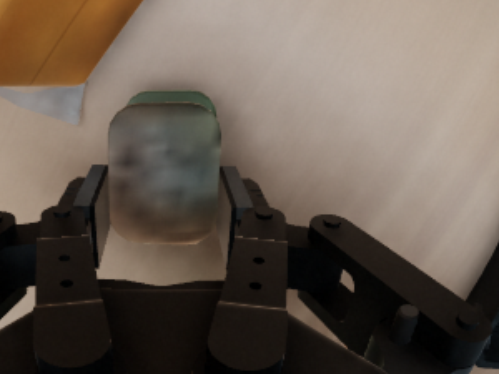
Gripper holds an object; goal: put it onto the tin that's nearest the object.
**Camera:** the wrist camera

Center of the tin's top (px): (168,153)
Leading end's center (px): (163,175)
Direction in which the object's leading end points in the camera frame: [0.02, -0.23, 0.97]
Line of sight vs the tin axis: 16 degrees
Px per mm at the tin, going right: 2.4
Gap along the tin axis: 28 mm
